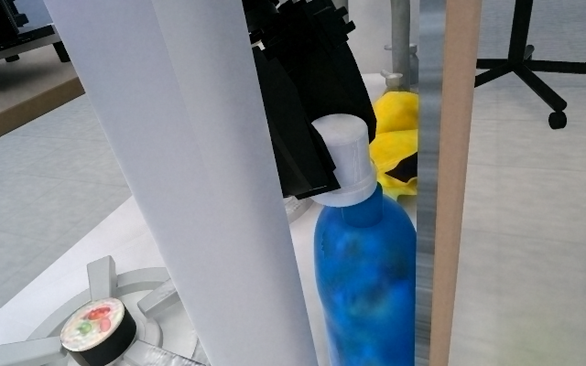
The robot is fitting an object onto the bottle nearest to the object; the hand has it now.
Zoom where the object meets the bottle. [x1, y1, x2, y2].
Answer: [260, 100, 410, 250]
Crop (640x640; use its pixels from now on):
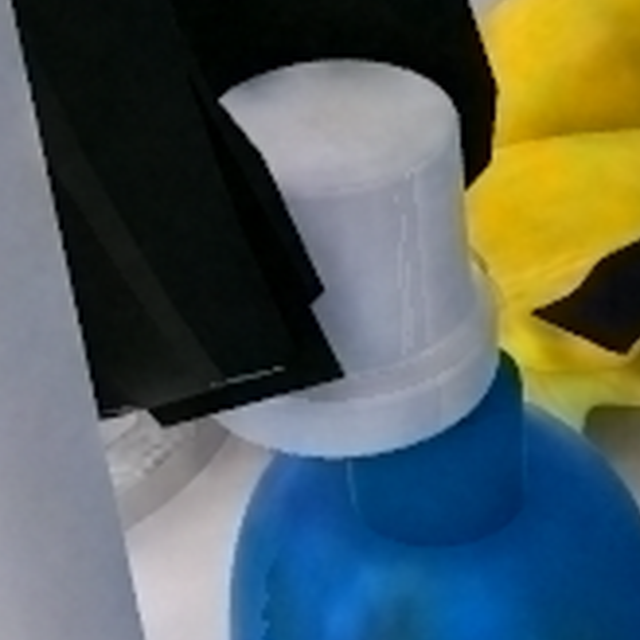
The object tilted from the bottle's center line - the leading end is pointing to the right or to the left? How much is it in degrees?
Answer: Left, 1.7°
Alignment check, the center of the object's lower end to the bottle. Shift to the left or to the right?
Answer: Right
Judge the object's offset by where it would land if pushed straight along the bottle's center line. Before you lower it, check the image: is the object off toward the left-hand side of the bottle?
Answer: Yes
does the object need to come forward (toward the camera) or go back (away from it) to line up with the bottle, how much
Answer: back, 1.2 mm
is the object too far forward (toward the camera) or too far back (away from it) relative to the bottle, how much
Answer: too far forward, 1.2 mm
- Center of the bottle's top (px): (428, 378)
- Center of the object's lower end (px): (343, 362)
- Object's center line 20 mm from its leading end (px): (327, 156)
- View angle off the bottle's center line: 54.8°
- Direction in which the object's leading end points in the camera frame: [0.14, 0.80, 0.59]
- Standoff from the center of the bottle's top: 3.4 mm
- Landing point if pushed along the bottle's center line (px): (347, 394)
